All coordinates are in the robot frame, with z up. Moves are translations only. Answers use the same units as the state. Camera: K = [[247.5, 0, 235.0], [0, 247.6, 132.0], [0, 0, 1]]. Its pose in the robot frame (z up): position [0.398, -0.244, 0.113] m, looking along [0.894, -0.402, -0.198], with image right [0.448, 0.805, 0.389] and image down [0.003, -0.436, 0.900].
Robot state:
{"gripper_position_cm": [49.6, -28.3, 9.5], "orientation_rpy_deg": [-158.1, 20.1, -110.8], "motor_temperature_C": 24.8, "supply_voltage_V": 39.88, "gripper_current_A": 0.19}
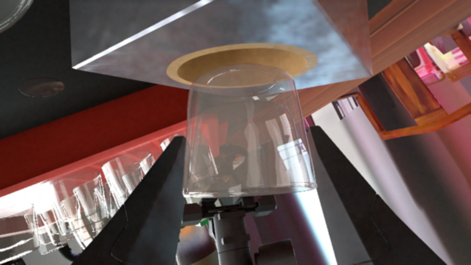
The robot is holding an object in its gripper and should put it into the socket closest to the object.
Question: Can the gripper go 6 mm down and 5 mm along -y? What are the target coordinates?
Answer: [49.6, -28.8, 8.9]
